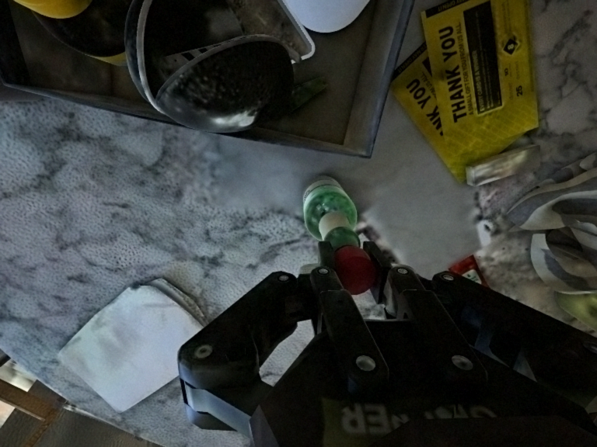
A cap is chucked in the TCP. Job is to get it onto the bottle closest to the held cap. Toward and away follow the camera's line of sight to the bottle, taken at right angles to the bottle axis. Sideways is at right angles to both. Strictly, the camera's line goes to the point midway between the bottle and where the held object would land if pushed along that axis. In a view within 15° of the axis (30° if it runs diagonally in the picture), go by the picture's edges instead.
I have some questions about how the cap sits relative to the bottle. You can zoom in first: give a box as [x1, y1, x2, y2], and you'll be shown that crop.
[290, 200, 390, 300]
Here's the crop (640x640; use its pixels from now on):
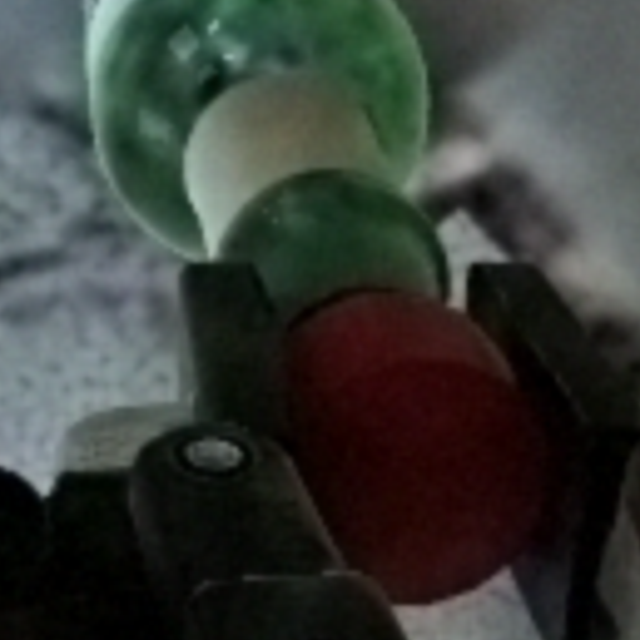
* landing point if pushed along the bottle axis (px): (359, 351)
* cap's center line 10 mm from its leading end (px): (401, 460)

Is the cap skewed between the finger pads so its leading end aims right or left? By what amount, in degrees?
0°
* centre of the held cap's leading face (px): (381, 406)
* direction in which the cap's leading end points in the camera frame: [0.00, -0.32, 0.95]
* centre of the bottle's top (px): (362, 368)

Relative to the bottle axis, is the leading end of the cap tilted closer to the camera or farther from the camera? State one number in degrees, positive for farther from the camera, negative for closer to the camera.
1

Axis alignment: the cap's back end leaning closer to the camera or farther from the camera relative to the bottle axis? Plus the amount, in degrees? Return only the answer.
closer, 1°

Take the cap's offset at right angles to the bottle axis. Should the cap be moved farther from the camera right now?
Yes

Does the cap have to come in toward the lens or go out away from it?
out
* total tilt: 1°
